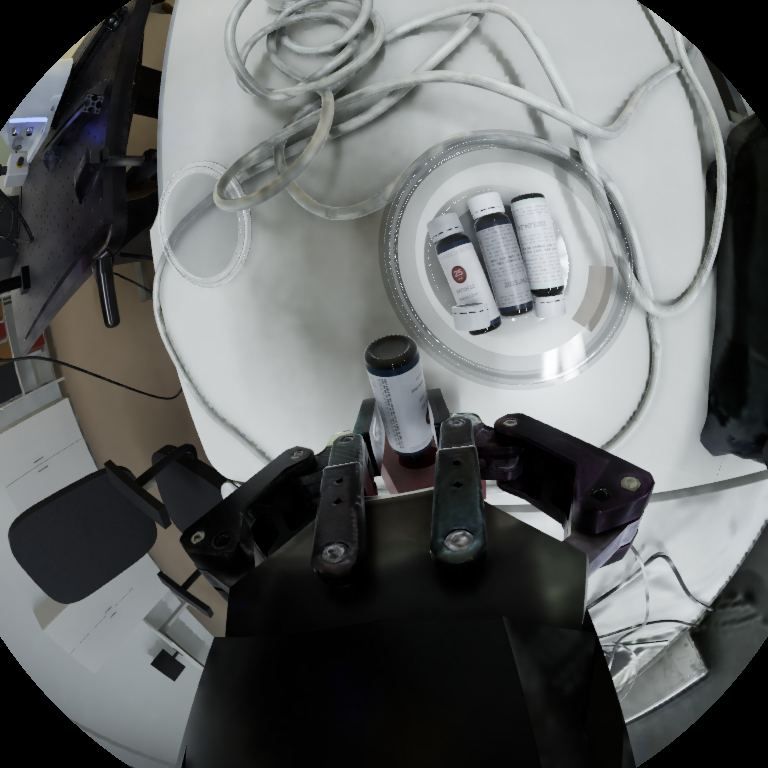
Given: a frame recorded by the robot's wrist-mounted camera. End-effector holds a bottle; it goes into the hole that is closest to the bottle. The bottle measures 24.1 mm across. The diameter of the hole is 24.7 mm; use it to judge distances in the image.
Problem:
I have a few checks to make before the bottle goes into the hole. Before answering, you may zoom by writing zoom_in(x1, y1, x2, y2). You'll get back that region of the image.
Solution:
zoom_in(290, 300, 550, 560)
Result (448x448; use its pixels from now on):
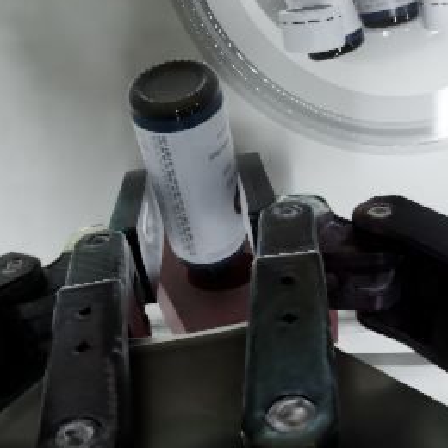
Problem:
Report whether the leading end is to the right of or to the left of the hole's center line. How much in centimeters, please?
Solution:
Left, 0.26 cm
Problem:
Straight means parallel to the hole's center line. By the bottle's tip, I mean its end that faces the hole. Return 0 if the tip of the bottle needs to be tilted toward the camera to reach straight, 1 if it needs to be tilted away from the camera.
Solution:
0
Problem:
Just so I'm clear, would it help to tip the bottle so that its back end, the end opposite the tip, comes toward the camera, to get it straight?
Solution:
No
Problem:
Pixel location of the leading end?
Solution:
(213, 260)
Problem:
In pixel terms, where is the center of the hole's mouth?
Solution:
(223, 270)
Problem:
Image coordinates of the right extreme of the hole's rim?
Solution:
(259, 263)
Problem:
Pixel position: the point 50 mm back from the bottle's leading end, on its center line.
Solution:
(186, 144)
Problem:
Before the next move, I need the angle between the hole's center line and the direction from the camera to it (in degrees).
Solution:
58°
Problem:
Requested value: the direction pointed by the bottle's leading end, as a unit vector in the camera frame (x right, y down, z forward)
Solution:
[0.21, 0.76, 0.61]
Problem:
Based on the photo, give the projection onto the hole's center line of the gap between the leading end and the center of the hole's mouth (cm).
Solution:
0.47 cm
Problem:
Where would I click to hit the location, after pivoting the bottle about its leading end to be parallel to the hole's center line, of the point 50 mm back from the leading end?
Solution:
(187, 115)
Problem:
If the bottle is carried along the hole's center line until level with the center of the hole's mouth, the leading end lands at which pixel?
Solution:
(215, 272)
